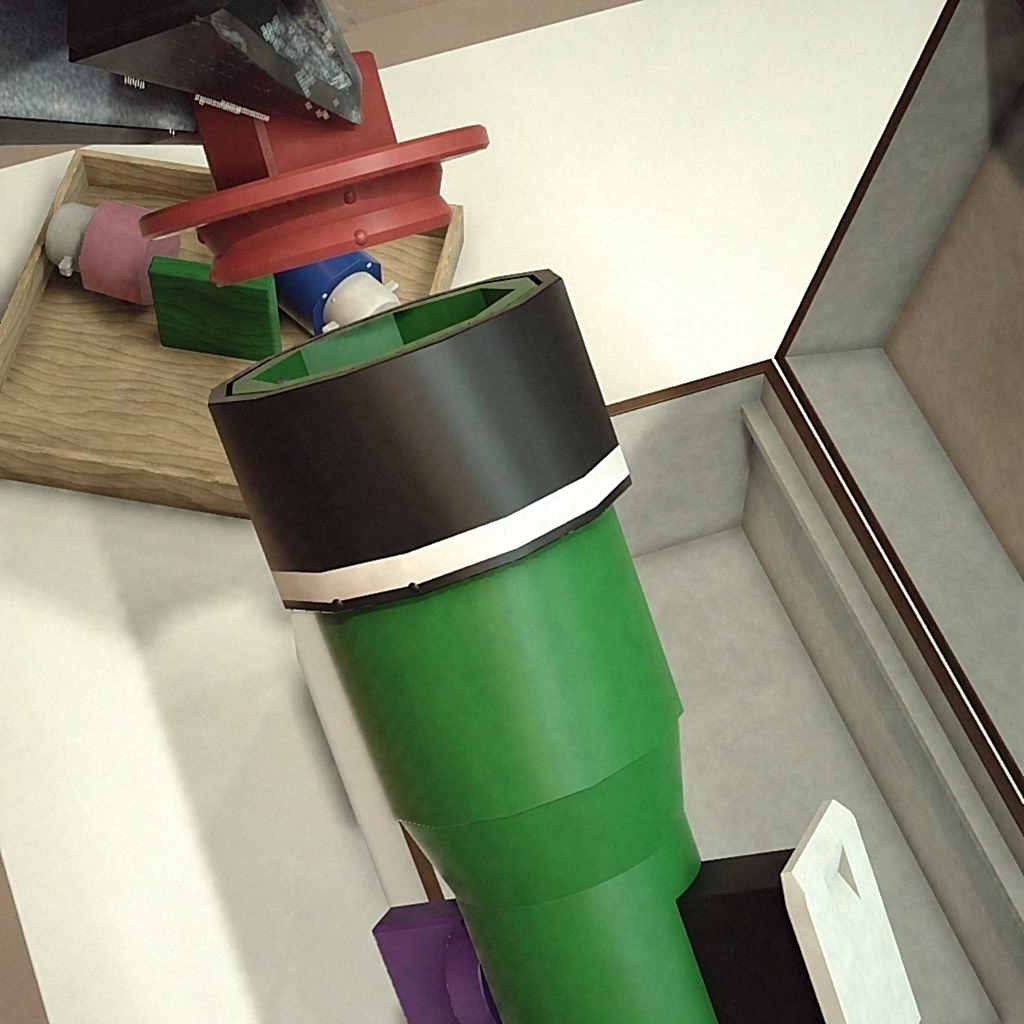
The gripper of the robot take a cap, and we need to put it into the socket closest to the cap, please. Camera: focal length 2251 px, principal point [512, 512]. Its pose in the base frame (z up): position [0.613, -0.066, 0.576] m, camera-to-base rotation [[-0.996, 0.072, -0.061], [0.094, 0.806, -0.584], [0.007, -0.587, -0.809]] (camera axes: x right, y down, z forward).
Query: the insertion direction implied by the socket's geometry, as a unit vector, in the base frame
[-0.27, 0.64, -0.71]

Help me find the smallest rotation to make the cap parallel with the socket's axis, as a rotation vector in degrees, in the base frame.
[-4, 2, 4]

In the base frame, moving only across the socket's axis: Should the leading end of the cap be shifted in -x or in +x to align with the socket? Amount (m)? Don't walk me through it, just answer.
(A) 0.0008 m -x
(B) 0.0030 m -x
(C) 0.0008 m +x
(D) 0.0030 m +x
B

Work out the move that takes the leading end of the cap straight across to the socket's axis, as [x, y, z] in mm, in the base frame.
[-3.0, 1.0, 2.1]

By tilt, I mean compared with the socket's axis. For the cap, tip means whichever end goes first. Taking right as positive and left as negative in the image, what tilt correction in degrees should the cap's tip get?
4°

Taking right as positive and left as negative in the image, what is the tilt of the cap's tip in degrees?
-4°

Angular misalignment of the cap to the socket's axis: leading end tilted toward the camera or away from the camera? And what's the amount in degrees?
Toward, 4°

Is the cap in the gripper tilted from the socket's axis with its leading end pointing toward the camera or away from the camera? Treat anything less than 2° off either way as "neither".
Toward

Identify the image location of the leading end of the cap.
[335, 255]

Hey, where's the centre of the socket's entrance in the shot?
[383, 333]

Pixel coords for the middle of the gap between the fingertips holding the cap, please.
[318, 116]

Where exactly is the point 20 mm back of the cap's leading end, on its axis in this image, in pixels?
[301, 134]

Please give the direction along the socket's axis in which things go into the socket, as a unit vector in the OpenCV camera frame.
[0.33, 0.92, 0.22]

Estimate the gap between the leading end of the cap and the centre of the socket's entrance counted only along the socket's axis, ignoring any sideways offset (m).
0.0144 m

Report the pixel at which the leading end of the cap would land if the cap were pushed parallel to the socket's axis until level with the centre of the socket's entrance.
[365, 338]

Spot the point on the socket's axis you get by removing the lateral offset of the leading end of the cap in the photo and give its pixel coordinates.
[353, 250]
